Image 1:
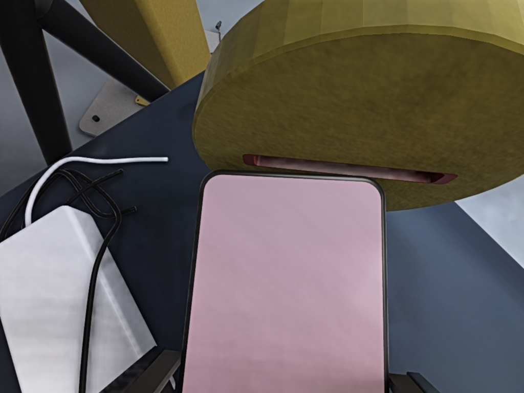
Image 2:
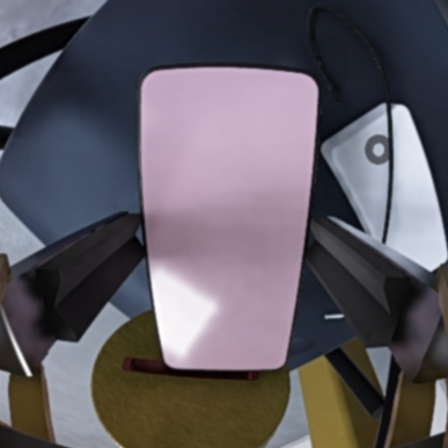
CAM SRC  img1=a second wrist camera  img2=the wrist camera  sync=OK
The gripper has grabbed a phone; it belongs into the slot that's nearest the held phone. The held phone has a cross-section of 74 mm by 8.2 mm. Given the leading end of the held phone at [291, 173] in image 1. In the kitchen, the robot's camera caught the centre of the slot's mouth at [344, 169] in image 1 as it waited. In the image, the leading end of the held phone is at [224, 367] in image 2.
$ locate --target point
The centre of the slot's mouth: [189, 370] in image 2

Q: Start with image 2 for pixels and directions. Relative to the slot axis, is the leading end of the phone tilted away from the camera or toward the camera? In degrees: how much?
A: Toward, 9°
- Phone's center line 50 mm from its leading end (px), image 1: [285, 300]
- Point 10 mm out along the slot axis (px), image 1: [343, 192]
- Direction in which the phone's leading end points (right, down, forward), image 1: [0.07, -0.98, 0.18]
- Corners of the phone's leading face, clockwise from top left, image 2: [171, 361], [278, 362], [280, 371], [169, 370]
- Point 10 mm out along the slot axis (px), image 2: [188, 360]
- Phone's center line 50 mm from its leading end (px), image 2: [224, 296]
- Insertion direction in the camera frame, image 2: [-0.10, 0.80, 0.59]
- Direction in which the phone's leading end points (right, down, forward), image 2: [-0.04, 0.88, 0.46]
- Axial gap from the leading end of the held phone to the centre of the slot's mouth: 0.42 cm
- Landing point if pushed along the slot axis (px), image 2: [224, 371]
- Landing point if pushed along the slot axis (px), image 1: [292, 164]
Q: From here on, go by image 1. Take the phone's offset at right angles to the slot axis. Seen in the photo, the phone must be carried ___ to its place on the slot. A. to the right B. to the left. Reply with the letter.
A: A
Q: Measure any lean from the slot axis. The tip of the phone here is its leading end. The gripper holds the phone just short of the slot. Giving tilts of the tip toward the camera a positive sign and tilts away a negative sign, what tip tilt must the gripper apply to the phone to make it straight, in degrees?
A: -9°
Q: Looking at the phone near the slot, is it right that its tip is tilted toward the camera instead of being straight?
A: Yes
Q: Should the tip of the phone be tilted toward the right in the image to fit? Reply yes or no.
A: yes
